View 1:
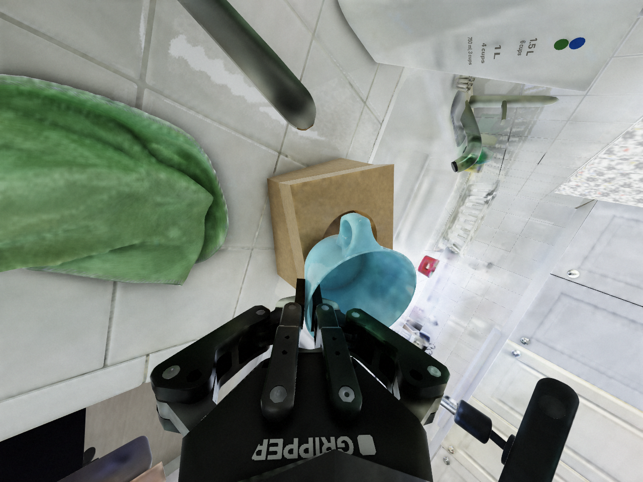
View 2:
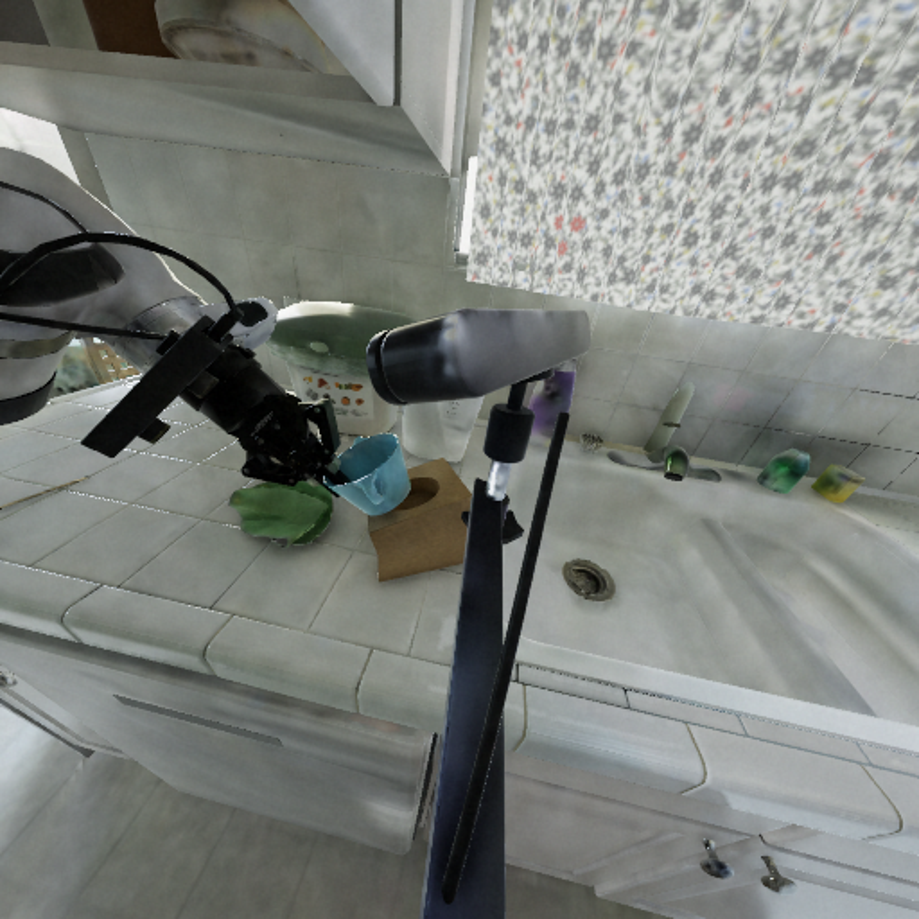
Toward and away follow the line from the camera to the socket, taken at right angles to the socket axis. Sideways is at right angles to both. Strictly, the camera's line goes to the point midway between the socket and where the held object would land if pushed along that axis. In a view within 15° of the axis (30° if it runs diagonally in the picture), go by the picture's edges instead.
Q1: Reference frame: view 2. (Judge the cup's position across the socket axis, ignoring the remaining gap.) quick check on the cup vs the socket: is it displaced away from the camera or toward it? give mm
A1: toward the camera, 6.0 mm

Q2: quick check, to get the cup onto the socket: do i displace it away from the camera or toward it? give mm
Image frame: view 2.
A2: away from the camera, 6.0 mm

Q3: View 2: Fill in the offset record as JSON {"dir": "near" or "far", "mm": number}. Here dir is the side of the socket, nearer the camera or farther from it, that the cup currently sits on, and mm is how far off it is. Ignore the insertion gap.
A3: {"dir": "near", "mm": 6.0}

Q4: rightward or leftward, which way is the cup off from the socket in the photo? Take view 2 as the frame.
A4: leftward

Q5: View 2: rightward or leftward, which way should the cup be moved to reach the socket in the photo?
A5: rightward

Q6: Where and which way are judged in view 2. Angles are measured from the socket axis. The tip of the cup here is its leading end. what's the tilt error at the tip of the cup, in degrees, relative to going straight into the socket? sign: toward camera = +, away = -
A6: -6°

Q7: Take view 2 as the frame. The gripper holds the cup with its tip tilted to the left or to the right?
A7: The tip is tilted to the right.
